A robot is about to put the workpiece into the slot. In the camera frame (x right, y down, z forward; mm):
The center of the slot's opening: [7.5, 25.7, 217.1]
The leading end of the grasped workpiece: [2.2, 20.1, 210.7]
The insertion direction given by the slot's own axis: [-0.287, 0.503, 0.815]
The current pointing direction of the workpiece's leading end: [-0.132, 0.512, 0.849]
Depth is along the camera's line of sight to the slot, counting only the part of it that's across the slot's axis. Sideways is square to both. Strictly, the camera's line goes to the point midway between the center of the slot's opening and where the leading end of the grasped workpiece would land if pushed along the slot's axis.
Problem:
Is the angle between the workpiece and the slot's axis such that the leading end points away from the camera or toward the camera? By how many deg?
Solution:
Away, 5°
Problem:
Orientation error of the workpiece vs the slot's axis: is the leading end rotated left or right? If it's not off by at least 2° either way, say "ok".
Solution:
Right
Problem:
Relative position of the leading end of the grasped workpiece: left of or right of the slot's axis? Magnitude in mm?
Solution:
Left, 7.1 mm
